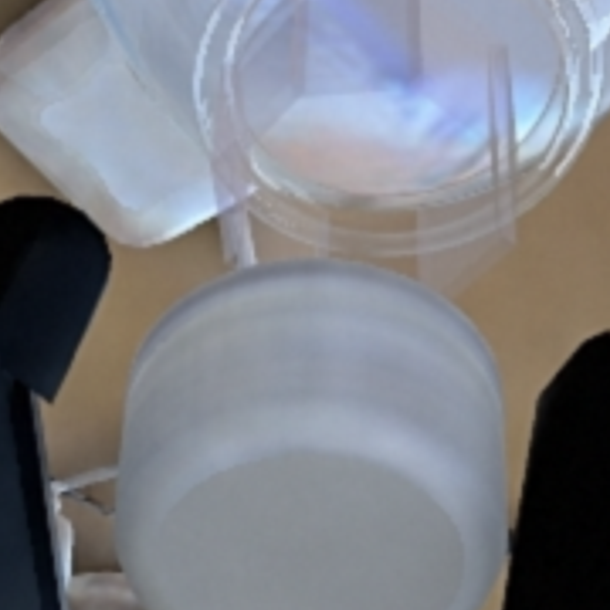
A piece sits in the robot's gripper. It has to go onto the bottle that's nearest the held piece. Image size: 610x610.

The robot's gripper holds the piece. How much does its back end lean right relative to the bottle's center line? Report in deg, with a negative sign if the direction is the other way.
0.2

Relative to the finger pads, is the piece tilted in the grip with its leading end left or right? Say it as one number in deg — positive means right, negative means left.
0.4

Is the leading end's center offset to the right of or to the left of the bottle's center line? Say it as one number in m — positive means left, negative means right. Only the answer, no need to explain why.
0.0037

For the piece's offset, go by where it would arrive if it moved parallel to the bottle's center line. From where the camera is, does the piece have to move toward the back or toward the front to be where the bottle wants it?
front

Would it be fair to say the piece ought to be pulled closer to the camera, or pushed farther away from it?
pulled

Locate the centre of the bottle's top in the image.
(364, 206)

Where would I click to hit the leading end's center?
(313, 403)

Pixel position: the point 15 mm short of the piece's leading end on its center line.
(308, 541)

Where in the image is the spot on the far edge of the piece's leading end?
(311, 530)

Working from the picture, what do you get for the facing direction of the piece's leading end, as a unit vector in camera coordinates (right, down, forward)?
[0.07, -0.72, 0.69]

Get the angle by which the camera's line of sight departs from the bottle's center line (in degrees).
36.5°

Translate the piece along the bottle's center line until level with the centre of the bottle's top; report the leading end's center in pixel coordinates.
(315, 347)
